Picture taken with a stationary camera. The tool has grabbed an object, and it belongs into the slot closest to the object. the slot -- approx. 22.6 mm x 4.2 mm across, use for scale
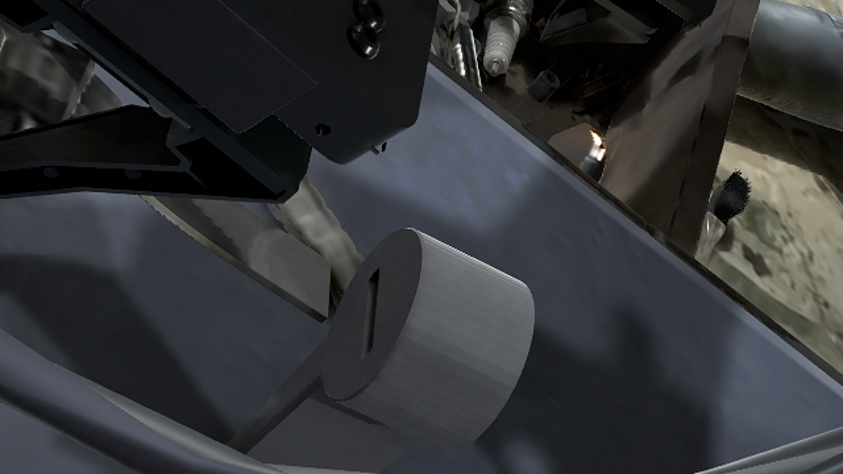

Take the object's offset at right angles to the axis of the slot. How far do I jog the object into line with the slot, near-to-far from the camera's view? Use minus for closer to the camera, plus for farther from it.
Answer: -4.9 mm

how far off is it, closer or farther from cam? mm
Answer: farther, 4.9 mm

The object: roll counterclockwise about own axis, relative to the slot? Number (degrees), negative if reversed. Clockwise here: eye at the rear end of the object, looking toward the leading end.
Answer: 13.0

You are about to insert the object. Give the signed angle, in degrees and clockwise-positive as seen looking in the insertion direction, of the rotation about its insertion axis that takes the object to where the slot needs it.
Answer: +13.0°

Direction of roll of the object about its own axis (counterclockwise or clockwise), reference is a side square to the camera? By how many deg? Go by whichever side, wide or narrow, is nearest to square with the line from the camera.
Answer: 30.7° clockwise
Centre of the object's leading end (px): (328, 293)
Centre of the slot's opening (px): (370, 312)
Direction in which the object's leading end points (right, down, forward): [0.80, 0.47, 0.38]
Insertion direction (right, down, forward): [0.83, 0.41, 0.37]
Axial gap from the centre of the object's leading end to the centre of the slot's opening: 8.1 mm
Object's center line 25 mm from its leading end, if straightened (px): (221, 242)
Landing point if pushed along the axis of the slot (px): (362, 309)
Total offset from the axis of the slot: 4.9 mm
